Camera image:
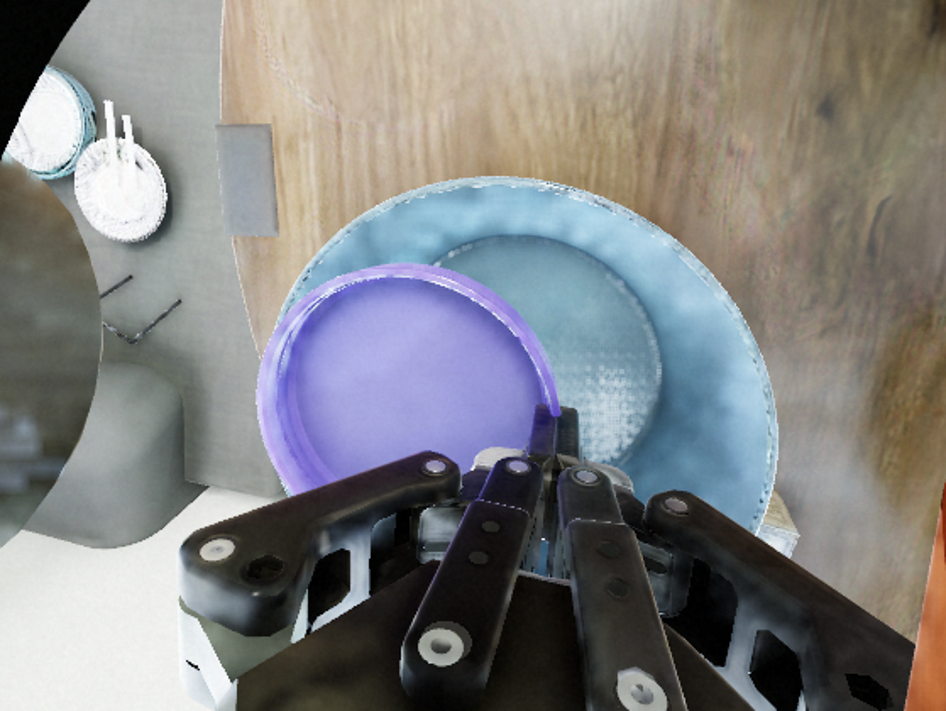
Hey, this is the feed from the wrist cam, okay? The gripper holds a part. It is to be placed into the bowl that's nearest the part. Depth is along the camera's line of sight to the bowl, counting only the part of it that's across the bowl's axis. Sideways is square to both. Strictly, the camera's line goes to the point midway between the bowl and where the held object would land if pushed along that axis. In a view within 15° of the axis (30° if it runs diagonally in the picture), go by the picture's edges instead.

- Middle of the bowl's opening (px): (497, 438)
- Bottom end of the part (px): (415, 401)
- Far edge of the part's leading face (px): (366, 509)
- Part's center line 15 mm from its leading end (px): (401, 422)
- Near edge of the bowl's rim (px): (613, 211)
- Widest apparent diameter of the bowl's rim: 509 px
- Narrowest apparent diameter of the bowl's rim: 452 px
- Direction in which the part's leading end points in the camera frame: [0.21, -0.21, 0.96]
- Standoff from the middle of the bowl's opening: 11.6 mm
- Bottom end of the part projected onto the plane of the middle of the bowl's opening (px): (425, 387)
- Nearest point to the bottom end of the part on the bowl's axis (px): (491, 455)
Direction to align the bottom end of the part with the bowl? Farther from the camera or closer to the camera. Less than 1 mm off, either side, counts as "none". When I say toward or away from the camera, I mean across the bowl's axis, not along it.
Farther
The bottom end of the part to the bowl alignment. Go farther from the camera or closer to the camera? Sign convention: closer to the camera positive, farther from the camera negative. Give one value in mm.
-4.9
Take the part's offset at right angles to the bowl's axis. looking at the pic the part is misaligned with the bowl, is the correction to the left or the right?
to the right
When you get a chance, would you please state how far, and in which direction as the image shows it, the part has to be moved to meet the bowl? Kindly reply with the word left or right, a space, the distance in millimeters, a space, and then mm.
right 29.4 mm
